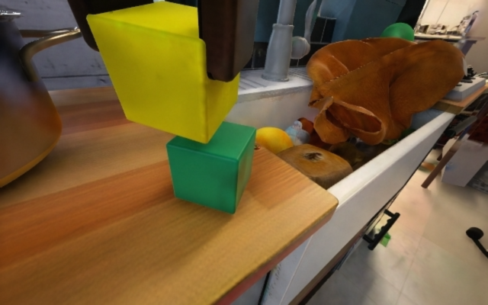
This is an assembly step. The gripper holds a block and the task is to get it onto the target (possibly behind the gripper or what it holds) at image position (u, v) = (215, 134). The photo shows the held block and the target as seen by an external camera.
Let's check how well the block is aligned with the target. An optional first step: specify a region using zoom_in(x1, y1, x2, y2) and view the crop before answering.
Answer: zoom_in(50, 0, 340, 290)
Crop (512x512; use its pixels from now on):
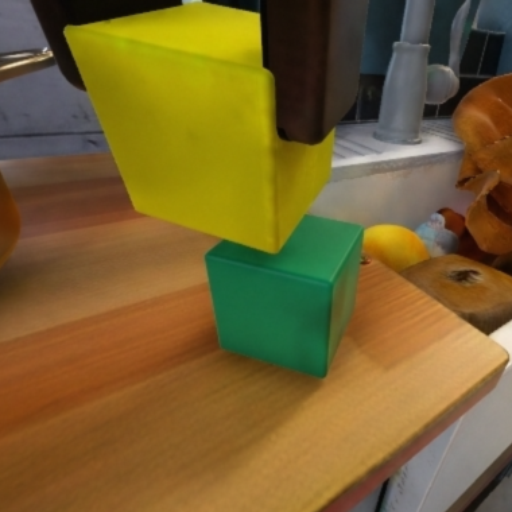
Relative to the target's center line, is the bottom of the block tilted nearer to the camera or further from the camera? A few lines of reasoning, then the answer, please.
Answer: If it were straight, the block would be seen about 69° from end-on
It's seen about 56° from end-on
Its tail end leans 69 - 56 = 13° nearer to the camera, so its bottom points further from the camera
=> Further
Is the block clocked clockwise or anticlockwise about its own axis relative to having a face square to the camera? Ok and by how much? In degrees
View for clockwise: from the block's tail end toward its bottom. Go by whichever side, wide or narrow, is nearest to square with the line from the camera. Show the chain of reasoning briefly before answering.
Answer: Across its bottom, its midline runs from (182, 176) to (308, 212)
Square to the camera, that would run from (168, 198) to (311, 190)
So it's rolled about 33° clockwise
=> Clockwise, 33 deg
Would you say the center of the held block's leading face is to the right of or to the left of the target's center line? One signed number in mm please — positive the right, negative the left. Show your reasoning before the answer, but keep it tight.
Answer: Bottom at (243, 194), target at (292, 237)
Gap along the axis ≈ 11.1 mm
Pushed straight on, it lands at (247, 240)
Its miss has a component of 44.8 px to the left
Scale that way ≈ 4.37 px/mm
Offset = 44.8 / 4.37 = 10.3 mm
=> -10.3
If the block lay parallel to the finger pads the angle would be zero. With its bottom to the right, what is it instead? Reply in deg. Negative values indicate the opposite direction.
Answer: 0
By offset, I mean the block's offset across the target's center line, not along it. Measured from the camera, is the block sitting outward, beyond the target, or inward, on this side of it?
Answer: Inward
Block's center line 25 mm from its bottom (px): (227, 59)
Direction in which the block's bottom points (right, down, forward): [-0.11, 0.69, 0.71]
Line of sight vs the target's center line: 62 deg
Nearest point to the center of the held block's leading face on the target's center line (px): (292, 192)
